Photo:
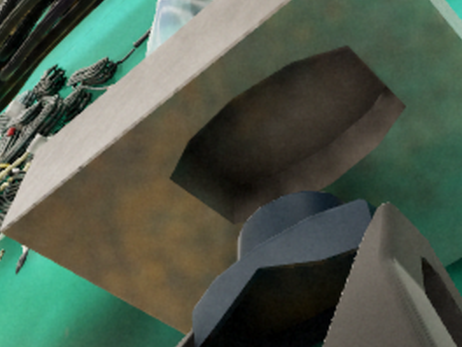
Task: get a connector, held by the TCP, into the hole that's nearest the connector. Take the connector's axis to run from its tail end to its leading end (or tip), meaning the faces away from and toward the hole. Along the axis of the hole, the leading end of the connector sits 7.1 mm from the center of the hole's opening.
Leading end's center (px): (292, 222)
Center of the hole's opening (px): (285, 143)
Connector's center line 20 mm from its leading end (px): (306, 297)
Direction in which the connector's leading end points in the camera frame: [-0.21, -0.66, 0.72]
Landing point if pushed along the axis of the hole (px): (290, 201)
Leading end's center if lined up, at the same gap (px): (286, 163)
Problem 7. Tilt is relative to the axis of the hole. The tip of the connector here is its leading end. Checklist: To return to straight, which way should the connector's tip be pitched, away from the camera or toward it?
The tip should be pitched 8.3° away from the camera.
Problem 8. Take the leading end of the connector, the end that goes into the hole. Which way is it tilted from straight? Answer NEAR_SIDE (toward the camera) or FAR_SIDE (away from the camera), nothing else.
NEAR_SIDE
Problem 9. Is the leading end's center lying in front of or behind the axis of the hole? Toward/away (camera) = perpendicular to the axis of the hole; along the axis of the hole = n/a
Behind
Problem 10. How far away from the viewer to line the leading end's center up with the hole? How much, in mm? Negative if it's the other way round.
-19
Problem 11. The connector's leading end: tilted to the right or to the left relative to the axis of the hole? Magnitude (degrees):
Left, 6.7°
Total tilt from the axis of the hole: 10.6°
